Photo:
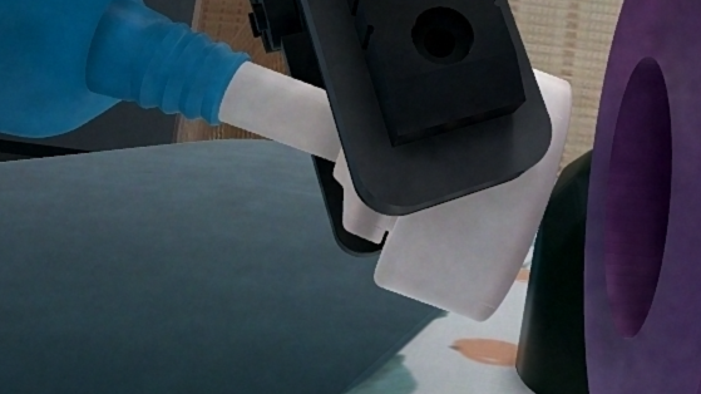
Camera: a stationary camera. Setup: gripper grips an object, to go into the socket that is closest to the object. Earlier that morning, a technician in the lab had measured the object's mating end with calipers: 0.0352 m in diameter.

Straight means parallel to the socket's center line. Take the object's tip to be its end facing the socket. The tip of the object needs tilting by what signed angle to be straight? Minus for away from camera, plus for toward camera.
+6°

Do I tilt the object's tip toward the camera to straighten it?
Yes.

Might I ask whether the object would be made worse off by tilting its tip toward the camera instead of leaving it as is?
No

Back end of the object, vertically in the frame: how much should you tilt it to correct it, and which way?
14°, down

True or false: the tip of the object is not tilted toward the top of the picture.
True

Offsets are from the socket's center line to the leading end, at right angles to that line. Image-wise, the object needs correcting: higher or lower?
Higher

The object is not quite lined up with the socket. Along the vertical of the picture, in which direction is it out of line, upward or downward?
Downward

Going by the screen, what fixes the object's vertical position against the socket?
Bring it higher

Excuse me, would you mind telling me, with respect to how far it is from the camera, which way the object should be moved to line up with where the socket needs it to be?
Nearer the camera

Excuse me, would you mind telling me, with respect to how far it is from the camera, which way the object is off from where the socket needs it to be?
Too far from the camera
